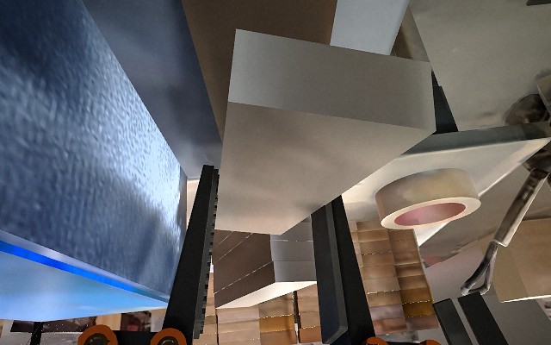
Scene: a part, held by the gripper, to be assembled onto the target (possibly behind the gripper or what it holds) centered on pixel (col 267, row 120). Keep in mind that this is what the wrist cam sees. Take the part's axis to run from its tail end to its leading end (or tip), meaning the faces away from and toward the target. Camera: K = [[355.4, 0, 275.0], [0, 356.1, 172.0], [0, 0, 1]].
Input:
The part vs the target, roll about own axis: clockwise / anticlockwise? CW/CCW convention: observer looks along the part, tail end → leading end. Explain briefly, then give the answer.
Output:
Across its leading end, its midline runs from (221, 161) to (318, 173)
Matched to the target, that would run from (221, 164) to (320, 170)
So it's rolled about 11° clockwise
Answer: clockwise
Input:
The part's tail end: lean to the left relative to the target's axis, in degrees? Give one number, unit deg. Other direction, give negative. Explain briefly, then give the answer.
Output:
Leading end at (271, 167)
10 mm back along its center line: (269, 188)
If it were straight, that would be at (273, 187)
The difference has a component of 3.7 px to the left
At about 2.26 px/mm, that's 3.7 / 2.26 = 1.6 mm
Its tail end leans asin(1.6 / 10) = 9° that way, so its leading end points to the right
Answer: 9
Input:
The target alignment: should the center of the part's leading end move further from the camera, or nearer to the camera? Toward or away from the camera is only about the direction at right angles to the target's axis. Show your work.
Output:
Leading end at (271, 167), target at (267, 120)
Gap along the axis ≈ 17.6 mm
Pushed straight on, it lands at (267, 134)
Its miss has a component of 14.2 px further from the camera
Scale that way ≈ 1.19 px/mm
Offset = 14.2 / 1.19 = 11.9 mm
Answer: nearer
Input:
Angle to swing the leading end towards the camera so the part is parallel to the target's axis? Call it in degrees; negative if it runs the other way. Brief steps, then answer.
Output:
If it were straight, the part would be seen about 64° from end-on
It's seen about 71° from end-on
Its tail end leans 71 - 64 = 7° further from the camera, so its leading end points nearer to the camera
Answer: -7
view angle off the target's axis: 56°
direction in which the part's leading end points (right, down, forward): [0.06, -0.95, 0.31]
